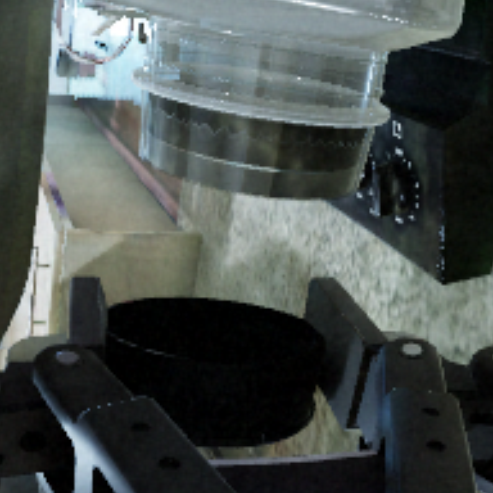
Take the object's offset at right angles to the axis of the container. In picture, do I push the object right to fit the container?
Yes

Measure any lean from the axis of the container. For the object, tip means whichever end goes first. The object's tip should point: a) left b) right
b

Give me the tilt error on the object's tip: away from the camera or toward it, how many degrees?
Away from the camera, 11°

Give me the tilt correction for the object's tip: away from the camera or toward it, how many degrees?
Toward the camera, 11°

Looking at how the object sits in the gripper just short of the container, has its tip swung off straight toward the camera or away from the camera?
Its tip has swung 11° away from the camera.
